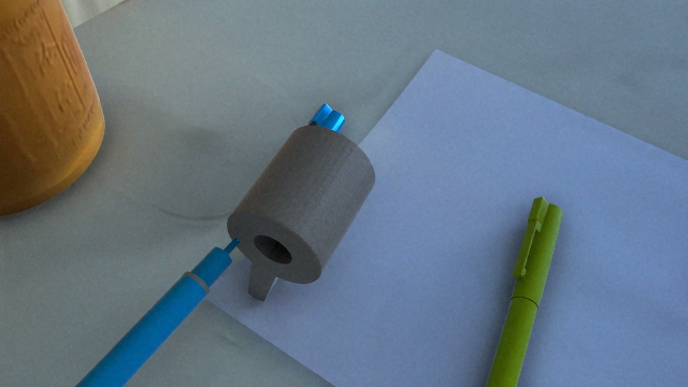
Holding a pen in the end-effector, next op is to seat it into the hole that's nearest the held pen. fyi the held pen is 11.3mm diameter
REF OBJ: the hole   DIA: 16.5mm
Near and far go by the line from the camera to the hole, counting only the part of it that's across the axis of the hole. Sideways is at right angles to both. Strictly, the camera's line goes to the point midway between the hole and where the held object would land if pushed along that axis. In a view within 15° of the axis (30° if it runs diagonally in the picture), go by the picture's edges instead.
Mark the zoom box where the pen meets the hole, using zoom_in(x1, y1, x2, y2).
zoom_in(150, 180, 330, 360)
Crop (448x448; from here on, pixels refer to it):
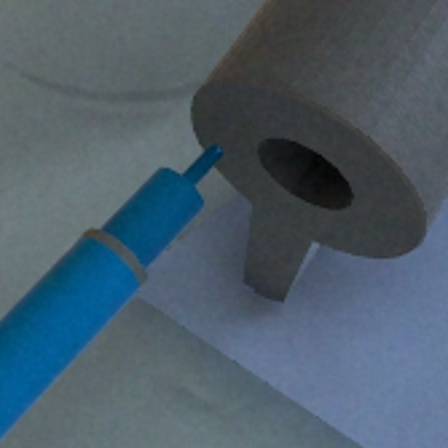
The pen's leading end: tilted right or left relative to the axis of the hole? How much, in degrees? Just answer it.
7° right
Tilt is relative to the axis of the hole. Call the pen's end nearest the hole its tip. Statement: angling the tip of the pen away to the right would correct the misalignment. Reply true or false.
false
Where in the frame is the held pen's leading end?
[219, 147]
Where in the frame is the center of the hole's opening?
[305, 174]
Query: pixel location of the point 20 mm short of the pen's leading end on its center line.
[131, 240]
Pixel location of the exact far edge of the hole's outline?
[290, 193]
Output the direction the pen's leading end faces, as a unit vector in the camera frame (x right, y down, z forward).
[0.53, -0.63, 0.57]
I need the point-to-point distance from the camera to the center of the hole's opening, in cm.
23.7 cm
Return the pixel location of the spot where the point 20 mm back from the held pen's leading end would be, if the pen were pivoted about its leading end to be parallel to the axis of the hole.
[144, 251]
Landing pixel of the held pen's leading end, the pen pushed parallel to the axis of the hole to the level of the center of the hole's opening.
[230, 133]
